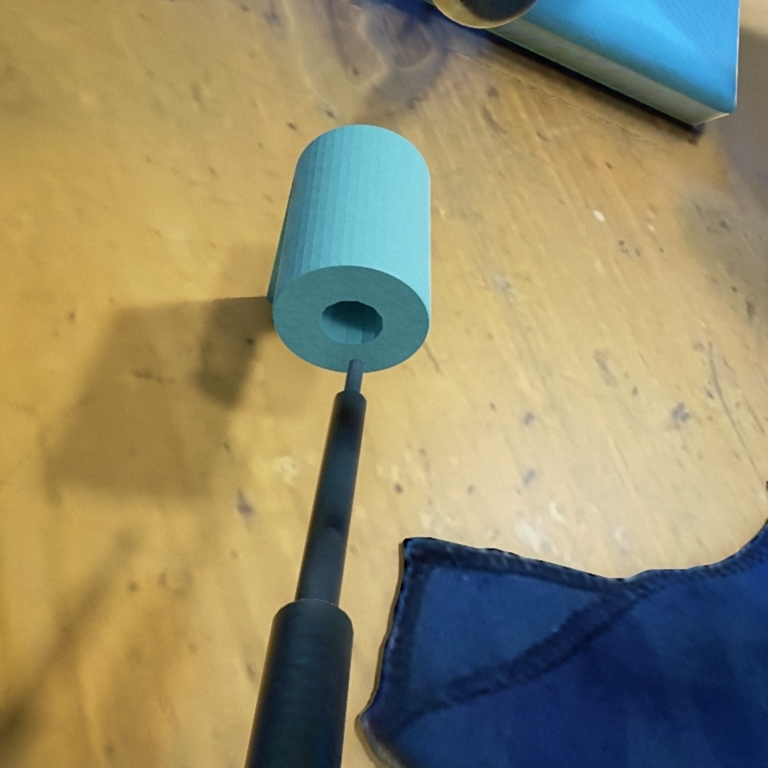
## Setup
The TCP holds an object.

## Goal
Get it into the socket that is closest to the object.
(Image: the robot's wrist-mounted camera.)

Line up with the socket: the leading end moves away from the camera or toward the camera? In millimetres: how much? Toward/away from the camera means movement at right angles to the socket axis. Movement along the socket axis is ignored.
4 mm toward
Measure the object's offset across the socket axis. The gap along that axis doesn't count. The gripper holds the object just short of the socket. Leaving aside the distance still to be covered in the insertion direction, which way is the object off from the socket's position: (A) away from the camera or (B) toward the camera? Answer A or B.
A
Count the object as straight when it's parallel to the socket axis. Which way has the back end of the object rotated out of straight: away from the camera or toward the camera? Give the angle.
Toward the camera, 14°
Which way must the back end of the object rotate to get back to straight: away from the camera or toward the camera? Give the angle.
Away from the camera, 14°
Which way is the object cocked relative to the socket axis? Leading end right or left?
right
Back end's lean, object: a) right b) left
b
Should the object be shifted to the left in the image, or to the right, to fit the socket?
It should be shifted to the left.
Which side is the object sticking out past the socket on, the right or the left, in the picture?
right
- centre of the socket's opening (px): [351, 323]
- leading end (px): [356, 365]
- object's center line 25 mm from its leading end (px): [339, 482]
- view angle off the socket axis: 47°
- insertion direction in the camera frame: [0.03, -0.77, 0.63]
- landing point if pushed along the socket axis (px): [358, 340]
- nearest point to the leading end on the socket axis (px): [349, 348]
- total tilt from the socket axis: 14°
